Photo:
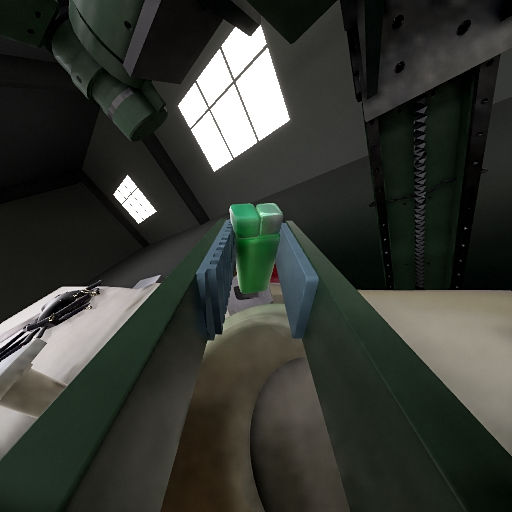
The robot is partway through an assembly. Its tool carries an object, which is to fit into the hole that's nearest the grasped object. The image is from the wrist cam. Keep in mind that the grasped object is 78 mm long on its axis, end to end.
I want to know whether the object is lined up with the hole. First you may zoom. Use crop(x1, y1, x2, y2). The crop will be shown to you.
crop(200, 210, 340, 350)
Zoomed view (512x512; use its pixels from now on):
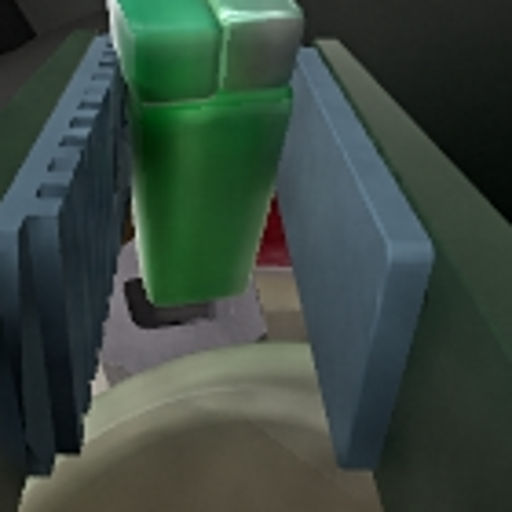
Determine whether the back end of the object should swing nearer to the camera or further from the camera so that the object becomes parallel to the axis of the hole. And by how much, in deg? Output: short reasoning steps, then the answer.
If it were straight, the object would be seen about 23° from end-on
It's seen about 23° from end-on
Its back end leans 23 - 23 = 0°
Answer: 0 deg
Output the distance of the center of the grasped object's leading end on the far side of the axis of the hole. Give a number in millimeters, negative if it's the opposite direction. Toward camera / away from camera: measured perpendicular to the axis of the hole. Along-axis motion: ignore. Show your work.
Leading end at [193, 283], hole at [177, 298]
Gap along the axis ≈ 15.4 mm
Pushed straight in, it lands at [191, 309]
Its miss has a component of 10.0 px nearer to the camera
Scale that way ≈ 3.98 px/mm
Offset = 10.0 / 3.98 = 2.5 mm
Answer: -2.5
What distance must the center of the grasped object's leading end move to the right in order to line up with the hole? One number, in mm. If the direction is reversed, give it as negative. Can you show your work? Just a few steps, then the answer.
Leading end at [193, 283], hole at [177, 298]
Gap along the axis ≈ 15.4 mm
Pushed straight in, it lands at [191, 309]
Its miss has a component of 14.6 px to the right
Scale that way ≈ 4.15 px/mm
Offset = 14.6 / 4.15 = 3.5 mm
Answer: -3.5
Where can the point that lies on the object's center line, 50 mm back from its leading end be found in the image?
[207, 149]
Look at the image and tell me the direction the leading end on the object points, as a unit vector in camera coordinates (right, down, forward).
[-0.06, 0.56, 0.83]
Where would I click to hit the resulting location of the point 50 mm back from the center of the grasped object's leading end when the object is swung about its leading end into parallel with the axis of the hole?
[202, 150]
